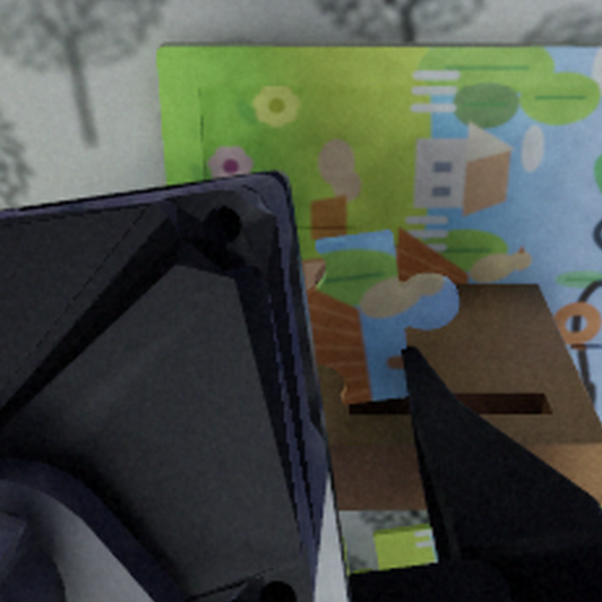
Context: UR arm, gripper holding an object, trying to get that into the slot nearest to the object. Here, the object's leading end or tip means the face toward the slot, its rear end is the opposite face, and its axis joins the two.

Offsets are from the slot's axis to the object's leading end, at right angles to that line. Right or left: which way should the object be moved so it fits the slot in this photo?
right
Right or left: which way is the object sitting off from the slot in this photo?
left
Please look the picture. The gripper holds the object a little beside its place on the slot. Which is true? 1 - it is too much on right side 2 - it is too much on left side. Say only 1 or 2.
2
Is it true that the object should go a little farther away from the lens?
Yes
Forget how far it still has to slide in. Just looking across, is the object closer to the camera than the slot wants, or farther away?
closer
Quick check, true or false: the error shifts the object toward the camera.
True
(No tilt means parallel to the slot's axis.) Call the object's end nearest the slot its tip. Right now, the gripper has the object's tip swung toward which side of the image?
Right
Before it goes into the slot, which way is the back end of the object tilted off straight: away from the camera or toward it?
The back end is tilted 3° toward the camera.
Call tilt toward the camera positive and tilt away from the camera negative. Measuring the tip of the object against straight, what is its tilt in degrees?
-3°
